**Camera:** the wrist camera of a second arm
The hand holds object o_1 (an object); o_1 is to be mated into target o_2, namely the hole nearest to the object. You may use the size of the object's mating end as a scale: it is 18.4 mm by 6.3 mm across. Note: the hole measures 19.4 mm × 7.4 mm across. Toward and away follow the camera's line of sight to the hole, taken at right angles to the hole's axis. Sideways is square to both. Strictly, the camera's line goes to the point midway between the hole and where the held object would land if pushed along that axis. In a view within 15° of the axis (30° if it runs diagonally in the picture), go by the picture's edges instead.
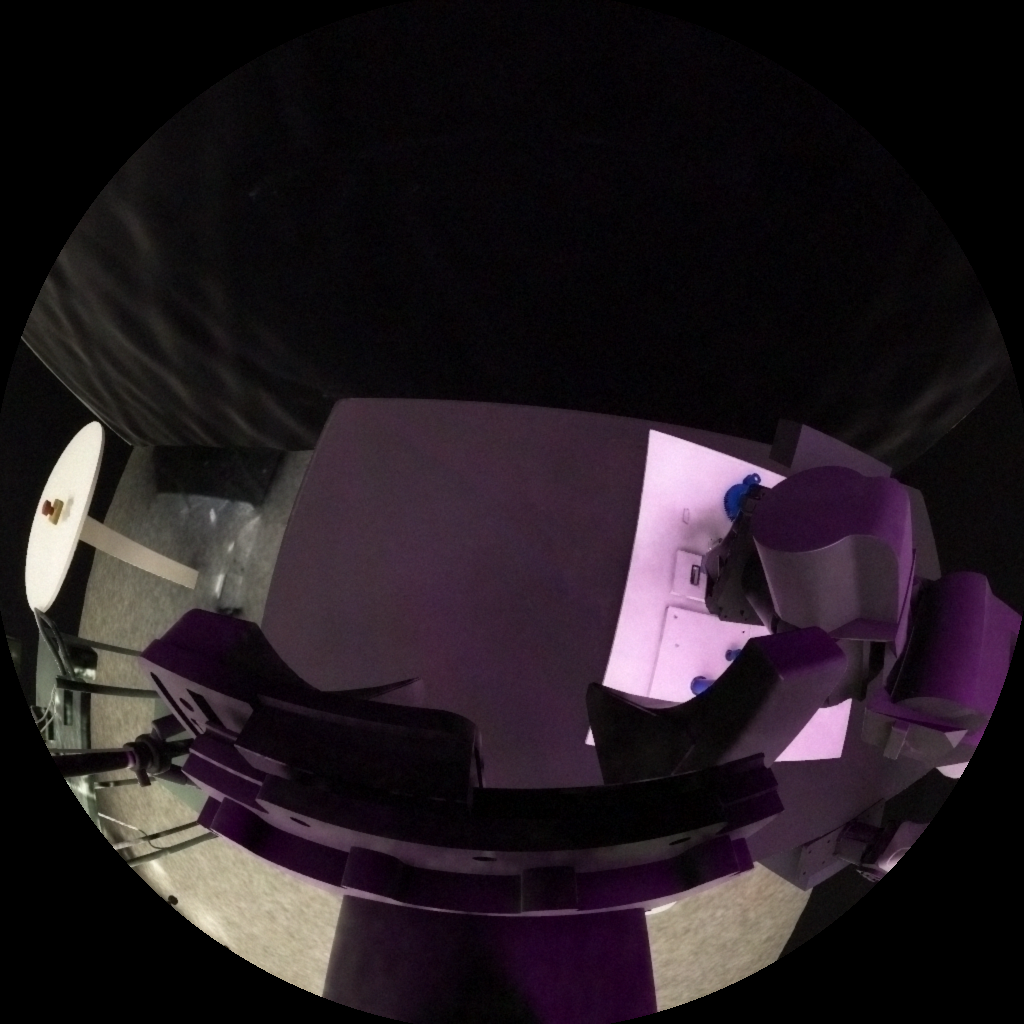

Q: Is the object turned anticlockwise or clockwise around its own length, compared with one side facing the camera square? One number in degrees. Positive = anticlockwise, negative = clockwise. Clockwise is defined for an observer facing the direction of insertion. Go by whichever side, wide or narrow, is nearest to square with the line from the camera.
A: -15

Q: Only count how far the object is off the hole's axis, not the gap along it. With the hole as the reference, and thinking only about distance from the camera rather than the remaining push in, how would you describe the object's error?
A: Closer to the camera than the target

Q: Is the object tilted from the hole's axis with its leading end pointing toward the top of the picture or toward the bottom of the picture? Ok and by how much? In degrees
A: Can't tell exactly from this view: somewhere between 26° up and 2° down. A closer look or another angle would help.

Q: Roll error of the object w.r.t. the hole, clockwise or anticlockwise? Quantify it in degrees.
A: 4° anticlockwise

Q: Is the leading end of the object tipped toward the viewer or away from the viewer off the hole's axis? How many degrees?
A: Hard to tell from this view: somewhere between 13° toward and 15° away. I'd look again from closer, or from another side.
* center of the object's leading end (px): [703, 564]
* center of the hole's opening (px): [695, 575]
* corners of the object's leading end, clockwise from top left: [702, 554], [707, 555], [704, 573], [699, 572]
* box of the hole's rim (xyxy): [691, 566, 699, 584]
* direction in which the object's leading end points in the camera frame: [0.06, 0.18, 0.98]
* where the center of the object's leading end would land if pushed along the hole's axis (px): [688, 573]
